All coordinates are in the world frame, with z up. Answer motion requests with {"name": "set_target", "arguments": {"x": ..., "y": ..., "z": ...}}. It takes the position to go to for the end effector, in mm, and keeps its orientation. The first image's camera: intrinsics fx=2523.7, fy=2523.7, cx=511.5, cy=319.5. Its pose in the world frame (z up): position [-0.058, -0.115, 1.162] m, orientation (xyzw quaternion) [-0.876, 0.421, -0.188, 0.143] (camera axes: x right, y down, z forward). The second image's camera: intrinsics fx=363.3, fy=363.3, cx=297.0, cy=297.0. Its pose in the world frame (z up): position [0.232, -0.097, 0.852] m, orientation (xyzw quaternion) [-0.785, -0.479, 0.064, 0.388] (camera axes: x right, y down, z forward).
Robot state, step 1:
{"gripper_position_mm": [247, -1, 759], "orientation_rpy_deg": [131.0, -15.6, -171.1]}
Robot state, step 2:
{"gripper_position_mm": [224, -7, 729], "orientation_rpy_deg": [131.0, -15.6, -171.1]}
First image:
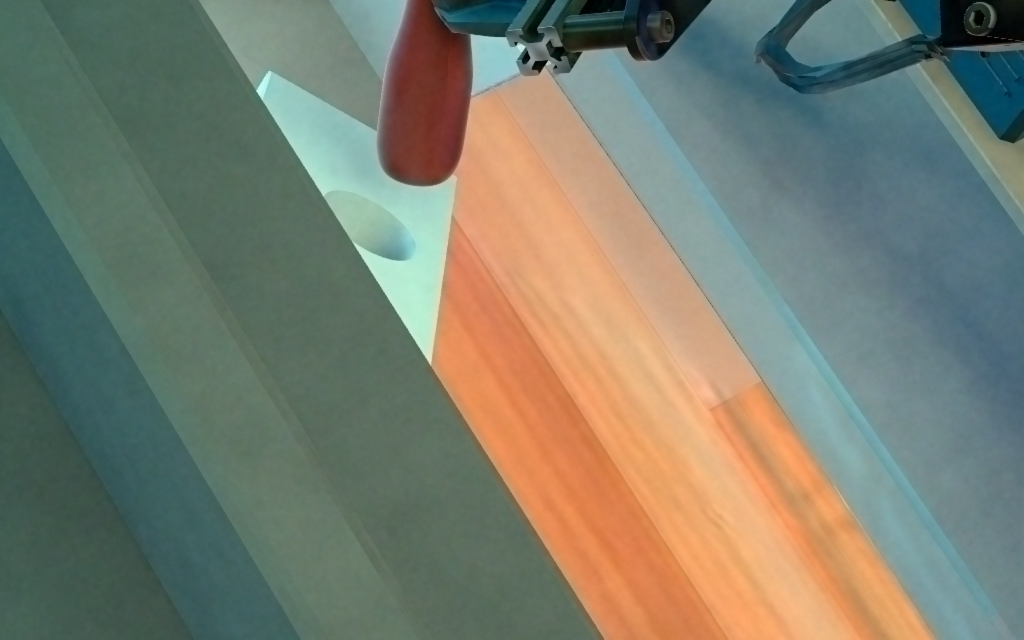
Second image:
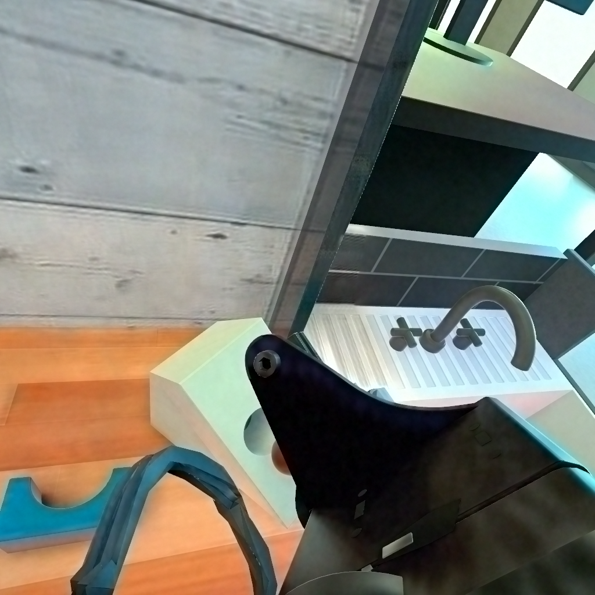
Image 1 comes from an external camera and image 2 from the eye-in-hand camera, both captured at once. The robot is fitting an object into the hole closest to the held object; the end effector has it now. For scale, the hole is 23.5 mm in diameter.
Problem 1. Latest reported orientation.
[131.0, -15.6, -171.1]
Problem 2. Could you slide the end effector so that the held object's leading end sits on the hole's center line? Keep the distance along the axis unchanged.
{"name": "set_target", "arguments": {"x": 217, "y": -7, "z": 734}}
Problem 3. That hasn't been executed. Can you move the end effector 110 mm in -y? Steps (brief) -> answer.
Now at [224, -7, 729]
Move by [0, -110, 0]
x: 224 + 0 = 224
y: -7 - 110 = -117
z: 729 + 0 = 729
=> {"name": "set_target", "arguments": {"x": 224, "y": -117, "z": 729}}
